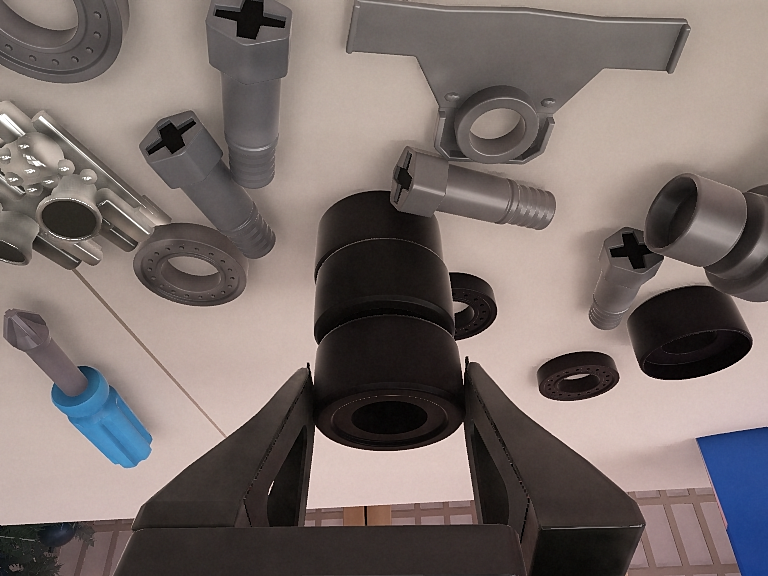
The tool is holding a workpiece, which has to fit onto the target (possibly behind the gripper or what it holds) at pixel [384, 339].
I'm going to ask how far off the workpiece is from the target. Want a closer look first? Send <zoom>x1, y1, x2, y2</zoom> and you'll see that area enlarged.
<zoom>180, 190, 480, 490</zoom>
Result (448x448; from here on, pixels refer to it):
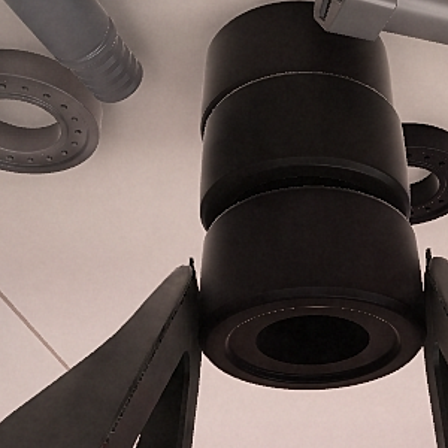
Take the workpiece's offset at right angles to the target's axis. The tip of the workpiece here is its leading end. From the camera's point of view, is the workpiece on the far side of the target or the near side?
The far side
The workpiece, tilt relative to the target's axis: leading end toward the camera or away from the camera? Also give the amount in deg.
away, 2 deg
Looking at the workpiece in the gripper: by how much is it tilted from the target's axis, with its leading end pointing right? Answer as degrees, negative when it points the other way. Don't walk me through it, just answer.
0
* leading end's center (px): [309, 245]
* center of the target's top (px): [305, 222]
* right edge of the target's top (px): [409, 220]
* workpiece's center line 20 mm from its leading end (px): [312, 332]
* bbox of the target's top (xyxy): [203, 162, 409, 272]
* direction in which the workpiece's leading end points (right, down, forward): [-0.02, -0.78, 0.62]
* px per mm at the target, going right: 4.7
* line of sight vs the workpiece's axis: 58 deg
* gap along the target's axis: 3.4 mm
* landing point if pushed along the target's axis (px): [309, 231]
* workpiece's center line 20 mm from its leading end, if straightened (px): [312, 334]
